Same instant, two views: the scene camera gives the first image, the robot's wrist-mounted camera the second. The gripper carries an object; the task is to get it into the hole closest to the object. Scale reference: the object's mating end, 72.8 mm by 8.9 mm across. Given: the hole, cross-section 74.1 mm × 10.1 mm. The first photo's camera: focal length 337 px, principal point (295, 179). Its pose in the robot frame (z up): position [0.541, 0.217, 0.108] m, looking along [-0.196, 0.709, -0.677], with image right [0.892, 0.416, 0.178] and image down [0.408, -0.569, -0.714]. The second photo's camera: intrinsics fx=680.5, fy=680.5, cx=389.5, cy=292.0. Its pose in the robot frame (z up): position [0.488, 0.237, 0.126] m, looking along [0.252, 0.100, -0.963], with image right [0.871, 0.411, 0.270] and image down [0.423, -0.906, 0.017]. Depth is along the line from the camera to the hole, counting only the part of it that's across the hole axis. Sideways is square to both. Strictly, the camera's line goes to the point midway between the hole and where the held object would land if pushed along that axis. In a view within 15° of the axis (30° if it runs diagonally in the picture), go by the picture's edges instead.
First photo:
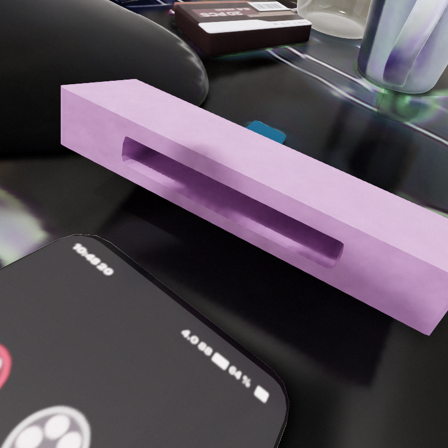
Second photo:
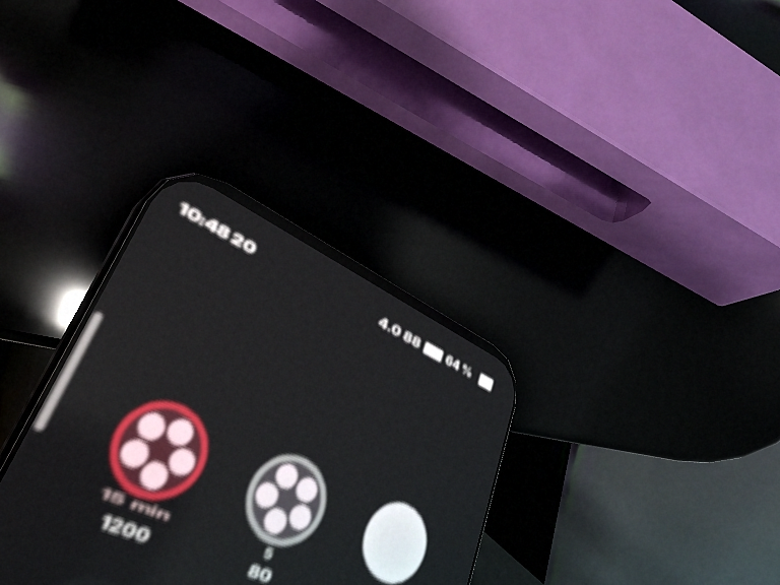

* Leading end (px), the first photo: (186, 310)
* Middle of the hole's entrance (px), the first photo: (223, 200)
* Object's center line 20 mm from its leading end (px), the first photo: (129, 371)
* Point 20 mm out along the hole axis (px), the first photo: (178, 232)
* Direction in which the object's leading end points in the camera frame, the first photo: [0.34, -0.33, 0.88]
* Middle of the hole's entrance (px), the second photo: (432, 98)
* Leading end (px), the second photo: (364, 272)
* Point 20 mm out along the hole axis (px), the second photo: (388, 213)
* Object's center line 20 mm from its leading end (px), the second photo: (322, 382)
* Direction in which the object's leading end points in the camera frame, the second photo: [0.31, -0.87, 0.38]
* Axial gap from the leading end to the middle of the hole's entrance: 18.0 mm
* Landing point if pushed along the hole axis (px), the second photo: (397, 185)
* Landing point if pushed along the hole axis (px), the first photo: (222, 272)
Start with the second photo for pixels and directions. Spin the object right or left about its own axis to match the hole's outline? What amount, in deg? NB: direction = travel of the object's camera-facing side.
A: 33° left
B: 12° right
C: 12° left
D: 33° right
C
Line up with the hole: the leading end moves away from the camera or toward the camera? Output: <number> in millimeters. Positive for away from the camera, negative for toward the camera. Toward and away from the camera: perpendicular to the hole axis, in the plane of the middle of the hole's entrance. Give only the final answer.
-25.6
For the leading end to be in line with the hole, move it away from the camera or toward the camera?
Toward
